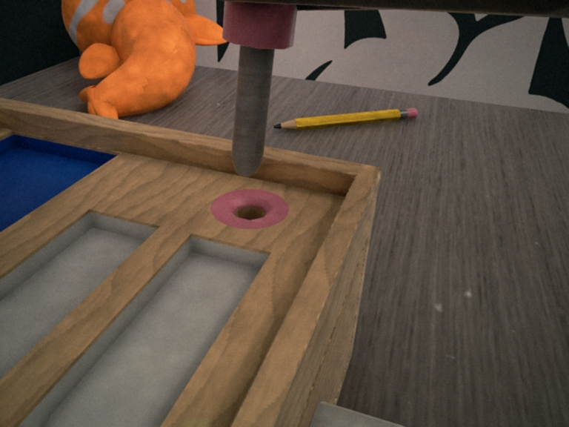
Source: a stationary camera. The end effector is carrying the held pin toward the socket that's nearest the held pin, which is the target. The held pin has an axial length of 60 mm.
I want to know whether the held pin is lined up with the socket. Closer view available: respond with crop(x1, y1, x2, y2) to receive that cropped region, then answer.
crop(100, 50, 370, 320)
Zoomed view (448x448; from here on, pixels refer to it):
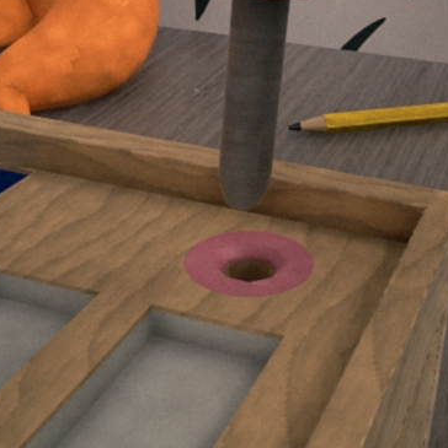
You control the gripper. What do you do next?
Tilt the held pin's top 4° left and 5° to the near side, pivoting on its lower end. Shift the held pin 1.2 mm right and 7.3 mm to the far side. Then push it straight in.
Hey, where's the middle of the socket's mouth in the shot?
[249, 261]
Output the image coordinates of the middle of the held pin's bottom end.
[242, 203]
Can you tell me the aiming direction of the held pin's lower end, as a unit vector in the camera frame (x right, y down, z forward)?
[-0.12, 0.89, 0.43]
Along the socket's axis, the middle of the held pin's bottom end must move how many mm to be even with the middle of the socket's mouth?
14.7 mm
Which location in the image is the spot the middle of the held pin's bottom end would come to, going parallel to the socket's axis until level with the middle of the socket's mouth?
[241, 284]
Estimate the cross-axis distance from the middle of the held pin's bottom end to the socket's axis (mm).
7.4
